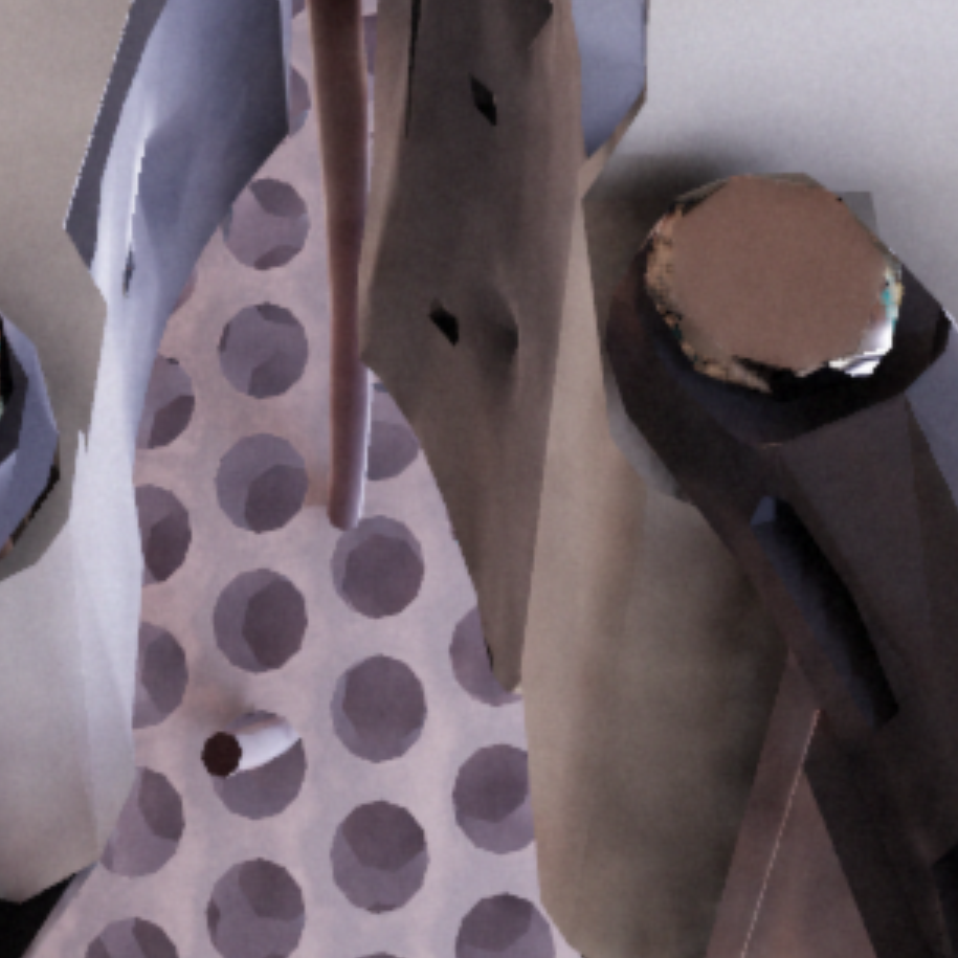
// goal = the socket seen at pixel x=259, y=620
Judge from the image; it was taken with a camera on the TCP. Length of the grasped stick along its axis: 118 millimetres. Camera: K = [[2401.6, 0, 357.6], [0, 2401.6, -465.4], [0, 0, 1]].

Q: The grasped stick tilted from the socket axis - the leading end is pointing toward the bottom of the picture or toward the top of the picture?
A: Down
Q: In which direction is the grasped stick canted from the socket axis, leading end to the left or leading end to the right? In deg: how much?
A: 0°
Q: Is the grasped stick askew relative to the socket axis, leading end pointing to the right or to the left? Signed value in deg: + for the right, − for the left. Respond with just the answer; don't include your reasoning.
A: 0
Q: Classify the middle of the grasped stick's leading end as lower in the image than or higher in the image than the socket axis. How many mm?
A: 8.1 mm higher
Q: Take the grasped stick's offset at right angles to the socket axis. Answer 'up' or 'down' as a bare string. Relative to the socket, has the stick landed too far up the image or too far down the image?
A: up
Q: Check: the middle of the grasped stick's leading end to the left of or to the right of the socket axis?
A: Right
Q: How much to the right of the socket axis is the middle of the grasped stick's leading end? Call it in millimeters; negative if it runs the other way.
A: 7.2
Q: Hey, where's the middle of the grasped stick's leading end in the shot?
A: (344,513)
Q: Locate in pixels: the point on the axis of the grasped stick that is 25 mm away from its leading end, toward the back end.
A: (338,402)
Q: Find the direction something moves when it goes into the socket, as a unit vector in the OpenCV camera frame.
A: [0.02, 0.42, 0.91]
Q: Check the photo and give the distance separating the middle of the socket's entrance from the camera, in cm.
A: 22.2 cm
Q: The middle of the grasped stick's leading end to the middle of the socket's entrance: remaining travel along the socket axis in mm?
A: Can't tell exactly from nearly end-on: probably 0 to 7 mm. A look from the side would settle it.
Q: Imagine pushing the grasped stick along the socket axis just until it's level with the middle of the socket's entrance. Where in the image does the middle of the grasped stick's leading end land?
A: (345,516)
